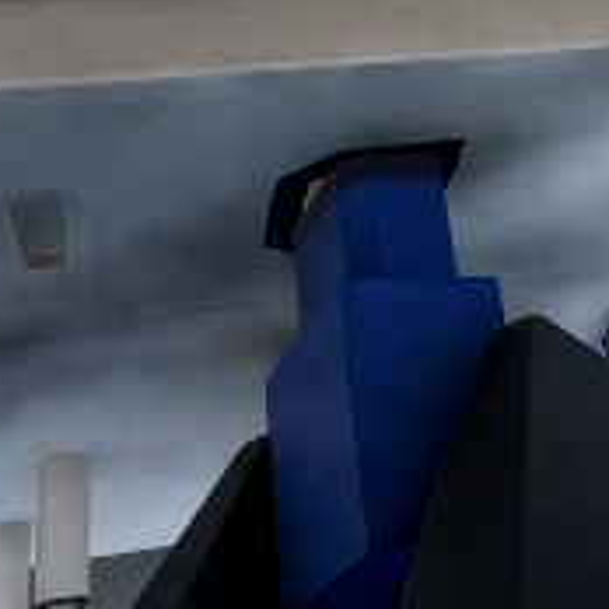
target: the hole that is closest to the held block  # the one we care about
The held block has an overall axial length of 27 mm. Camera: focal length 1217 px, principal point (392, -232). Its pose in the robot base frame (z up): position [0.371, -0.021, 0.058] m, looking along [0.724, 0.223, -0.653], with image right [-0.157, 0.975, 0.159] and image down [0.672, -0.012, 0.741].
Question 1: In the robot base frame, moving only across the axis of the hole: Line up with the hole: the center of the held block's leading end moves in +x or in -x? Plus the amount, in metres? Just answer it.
0.009 m +x
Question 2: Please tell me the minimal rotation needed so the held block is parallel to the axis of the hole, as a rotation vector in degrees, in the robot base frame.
[-1, 1, 0]
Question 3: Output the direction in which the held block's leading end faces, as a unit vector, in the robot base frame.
[0.01, 0.02, -1.00]
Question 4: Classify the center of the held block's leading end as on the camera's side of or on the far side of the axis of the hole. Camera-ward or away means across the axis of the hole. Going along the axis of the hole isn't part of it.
Camera's side
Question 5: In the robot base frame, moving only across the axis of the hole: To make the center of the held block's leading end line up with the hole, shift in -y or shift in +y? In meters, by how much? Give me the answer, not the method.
0.002 m +y
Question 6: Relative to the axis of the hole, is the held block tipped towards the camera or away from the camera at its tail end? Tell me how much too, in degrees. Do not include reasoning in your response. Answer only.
1.0 deg towards
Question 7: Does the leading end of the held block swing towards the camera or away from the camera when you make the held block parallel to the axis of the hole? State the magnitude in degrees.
1.0 deg towards
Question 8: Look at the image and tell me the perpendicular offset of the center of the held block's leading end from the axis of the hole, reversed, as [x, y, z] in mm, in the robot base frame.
[8.7, 1.6, 0.0]
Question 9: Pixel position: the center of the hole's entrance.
(357, 206)
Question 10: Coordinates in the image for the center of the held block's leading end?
(358, 199)
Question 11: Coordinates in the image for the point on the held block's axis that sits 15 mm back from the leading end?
(383, 396)
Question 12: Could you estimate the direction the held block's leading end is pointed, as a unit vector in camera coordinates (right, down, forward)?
[-0.14, -0.73, 0.67]
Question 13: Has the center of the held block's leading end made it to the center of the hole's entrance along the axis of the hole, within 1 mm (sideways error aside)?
No
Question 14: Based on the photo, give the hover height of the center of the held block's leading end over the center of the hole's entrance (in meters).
0.003
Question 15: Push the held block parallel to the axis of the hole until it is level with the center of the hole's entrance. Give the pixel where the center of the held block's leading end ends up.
(353, 165)
